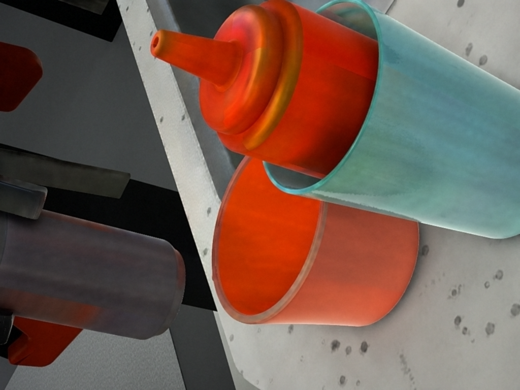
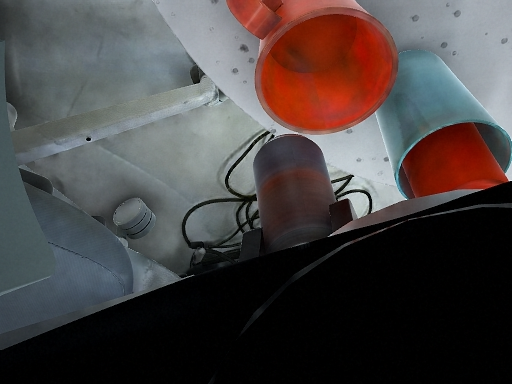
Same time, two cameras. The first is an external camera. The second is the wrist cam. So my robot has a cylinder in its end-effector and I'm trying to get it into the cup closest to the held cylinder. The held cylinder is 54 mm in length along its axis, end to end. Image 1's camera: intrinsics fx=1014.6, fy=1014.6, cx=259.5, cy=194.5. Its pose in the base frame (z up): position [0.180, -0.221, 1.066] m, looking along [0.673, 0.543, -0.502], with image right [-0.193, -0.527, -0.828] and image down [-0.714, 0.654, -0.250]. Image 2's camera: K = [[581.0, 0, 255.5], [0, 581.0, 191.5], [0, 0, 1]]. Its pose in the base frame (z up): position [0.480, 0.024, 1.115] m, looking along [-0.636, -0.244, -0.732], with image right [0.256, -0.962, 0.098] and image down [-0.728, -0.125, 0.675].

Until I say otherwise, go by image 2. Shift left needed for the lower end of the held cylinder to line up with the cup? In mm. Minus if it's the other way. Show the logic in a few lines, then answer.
Leading end at (287, 158), cup at (327, 77)
Gap along the axis ≈ 28.5 mm
Pushed straight in, it lands at (277, 115)
Its miss has a component of 57.6 px left
Scale that way ≈ 2.44 px/mm
Offset = 57.6 / 2.44 = 23.6 mm
Final answer: -23.6

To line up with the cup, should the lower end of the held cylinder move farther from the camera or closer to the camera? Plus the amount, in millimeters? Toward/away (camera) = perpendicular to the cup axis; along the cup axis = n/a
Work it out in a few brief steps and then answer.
Image 2: leading end at (287, 158), cup at (327, 77)
Image 1: leading end at (163, 291), cup at (263, 223)
Let g be the gap along the axis, d the offset away from image 2's camera, and s the offset to the right in image 2
s ≈ -23.6 mm
In image 2 it looks 23.4 mm out along the axis: 0.56 g + 0.83 d + 0.07 s = 23.4
In image 1 it looks 20.9 mm out along the axis: 0.86 g - 0.5 d - 0.09 s = 20.9
Solving: g = 28.3 mm, d = 11.1 mm
Final answer: Closer, 11.1 mm

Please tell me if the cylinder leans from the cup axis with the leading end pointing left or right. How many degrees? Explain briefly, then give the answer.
Leading end at (287, 158)
30 mm back along its center line: (298, 213)
If it were straight, that would be at (299, 212)
The difference has a component of 0.6 px left
At about 2.88 px/mm, that's 0.6 / 2.88 = 0.2 mm
Its back end leans asin(0.2 / 30) = 0° that way
Final answer: 0 degrees
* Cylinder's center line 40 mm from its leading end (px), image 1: (23, 260)
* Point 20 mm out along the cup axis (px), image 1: (204, 206)
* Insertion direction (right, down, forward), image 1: [0.83, 0.25, 0.50]
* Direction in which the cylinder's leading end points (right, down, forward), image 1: [0.83, 0.24, 0.50]
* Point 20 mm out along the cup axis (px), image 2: (337, 105)
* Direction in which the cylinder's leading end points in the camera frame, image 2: [-0.09, -0.68, 0.73]
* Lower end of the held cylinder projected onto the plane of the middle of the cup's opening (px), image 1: (251, 312)
